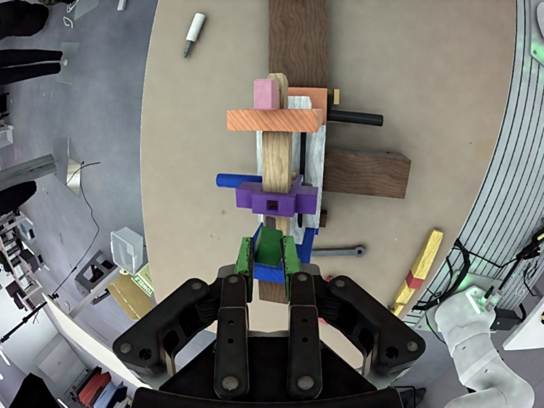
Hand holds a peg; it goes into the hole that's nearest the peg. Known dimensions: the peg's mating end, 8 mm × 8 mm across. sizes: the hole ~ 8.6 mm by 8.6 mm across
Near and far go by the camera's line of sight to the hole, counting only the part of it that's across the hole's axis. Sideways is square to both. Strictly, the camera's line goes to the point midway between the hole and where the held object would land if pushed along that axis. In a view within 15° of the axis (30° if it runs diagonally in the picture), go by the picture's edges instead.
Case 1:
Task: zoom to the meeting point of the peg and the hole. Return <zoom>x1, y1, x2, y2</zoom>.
<zoom>210, 170, 310, 270</zoom>
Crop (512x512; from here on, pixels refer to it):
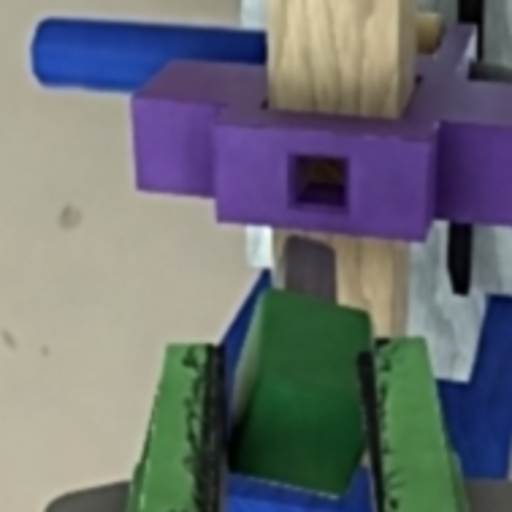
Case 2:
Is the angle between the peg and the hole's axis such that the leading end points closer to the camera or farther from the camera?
farther
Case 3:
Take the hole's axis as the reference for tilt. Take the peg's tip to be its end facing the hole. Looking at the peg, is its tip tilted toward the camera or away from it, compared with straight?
away
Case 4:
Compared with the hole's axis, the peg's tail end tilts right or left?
right
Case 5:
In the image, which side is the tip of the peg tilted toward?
Left
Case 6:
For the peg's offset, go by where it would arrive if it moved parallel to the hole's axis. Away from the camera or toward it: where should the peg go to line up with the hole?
Toward it
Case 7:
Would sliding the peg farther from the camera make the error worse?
Yes
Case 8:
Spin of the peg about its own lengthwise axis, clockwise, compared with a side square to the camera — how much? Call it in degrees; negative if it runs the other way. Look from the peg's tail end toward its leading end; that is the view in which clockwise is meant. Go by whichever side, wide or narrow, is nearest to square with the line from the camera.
16
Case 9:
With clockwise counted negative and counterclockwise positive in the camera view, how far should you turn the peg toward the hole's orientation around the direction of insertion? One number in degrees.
+17°
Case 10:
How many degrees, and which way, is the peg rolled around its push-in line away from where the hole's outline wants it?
17° clockwise.
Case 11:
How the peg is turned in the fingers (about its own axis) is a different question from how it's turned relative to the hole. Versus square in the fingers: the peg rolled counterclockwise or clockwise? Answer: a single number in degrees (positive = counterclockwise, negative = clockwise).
-16
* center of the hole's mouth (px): (318, 183)
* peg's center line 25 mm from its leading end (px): (303, 331)
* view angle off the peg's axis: 27°
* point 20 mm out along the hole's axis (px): (287, 236)
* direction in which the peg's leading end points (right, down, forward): [-0.01, -0.40, 0.92]
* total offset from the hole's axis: 7.6 mm
